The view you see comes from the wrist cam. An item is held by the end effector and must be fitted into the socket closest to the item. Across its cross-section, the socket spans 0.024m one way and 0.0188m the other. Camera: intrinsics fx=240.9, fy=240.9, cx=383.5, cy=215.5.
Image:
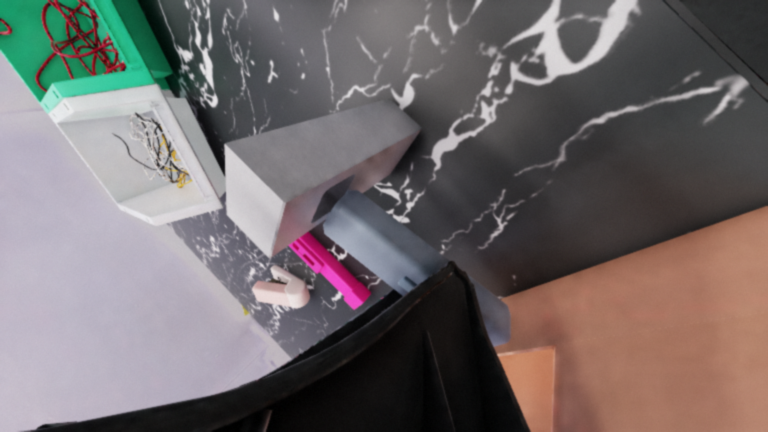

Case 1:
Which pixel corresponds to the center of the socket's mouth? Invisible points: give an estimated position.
(332, 199)

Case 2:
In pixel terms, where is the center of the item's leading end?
(336, 207)

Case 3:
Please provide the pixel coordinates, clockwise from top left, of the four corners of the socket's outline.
(324, 190), (357, 172), (338, 205), (309, 225)

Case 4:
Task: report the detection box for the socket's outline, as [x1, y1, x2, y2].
[309, 172, 357, 225]

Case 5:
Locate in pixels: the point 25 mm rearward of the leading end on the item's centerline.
(379, 241)

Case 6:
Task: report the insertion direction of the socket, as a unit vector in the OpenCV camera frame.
[-0.72, -0.69, 0.07]

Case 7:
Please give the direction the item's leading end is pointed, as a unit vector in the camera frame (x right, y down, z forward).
[-0.79, -0.62, -0.04]

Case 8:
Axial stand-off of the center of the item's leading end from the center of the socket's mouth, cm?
0.11 cm

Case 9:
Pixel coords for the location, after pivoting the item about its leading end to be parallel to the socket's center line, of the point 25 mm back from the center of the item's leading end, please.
(375, 246)

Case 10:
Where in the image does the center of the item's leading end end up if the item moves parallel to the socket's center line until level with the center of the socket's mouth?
(334, 206)

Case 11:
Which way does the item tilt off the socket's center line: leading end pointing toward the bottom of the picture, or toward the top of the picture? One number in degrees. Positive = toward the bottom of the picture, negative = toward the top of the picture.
6

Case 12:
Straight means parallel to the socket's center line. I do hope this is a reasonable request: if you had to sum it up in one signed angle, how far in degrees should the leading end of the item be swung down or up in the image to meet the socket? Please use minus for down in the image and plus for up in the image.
+6°

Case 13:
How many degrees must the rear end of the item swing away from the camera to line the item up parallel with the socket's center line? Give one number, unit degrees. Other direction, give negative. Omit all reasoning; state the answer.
-6

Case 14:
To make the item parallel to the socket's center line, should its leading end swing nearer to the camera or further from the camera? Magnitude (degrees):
Further, 6°

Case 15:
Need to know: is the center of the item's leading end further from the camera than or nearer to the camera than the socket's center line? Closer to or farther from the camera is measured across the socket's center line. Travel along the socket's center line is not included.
Further

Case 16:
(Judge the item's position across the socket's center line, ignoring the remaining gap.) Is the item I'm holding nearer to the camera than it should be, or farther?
It's farther than it should be.

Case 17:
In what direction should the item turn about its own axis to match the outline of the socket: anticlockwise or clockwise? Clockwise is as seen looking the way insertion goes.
Anticlockwise
